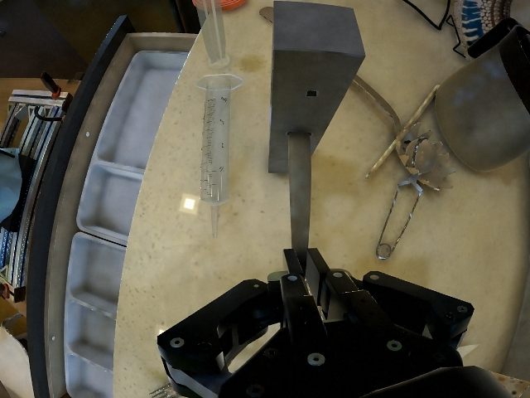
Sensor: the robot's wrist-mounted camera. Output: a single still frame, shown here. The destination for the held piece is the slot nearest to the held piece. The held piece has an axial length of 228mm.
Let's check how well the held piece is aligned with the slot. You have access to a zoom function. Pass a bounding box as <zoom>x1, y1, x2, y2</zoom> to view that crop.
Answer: <zoom>240, 120, 350, 230</zoom>
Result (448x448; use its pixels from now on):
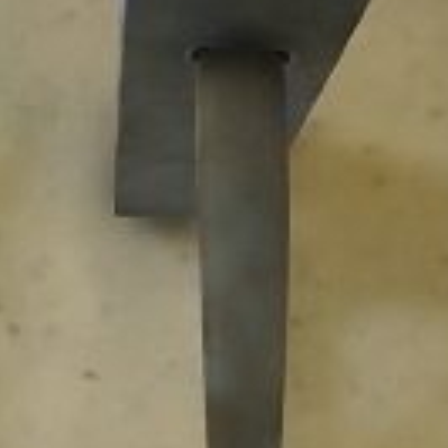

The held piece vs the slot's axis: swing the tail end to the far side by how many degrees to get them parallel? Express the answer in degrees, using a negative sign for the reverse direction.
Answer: -9

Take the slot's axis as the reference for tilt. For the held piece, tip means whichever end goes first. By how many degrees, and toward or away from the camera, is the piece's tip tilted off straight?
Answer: 9 degrees, toward the camera.
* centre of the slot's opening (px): (241, 56)
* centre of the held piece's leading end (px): (240, 48)
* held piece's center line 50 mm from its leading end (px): (243, 360)
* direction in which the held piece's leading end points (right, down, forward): [0.00, -1.00, -0.01]
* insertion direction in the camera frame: [0.02, -0.99, 0.15]

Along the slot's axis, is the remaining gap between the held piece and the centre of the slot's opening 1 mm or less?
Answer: yes
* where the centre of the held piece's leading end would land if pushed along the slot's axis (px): (240, 47)
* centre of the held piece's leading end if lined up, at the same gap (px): (241, 58)
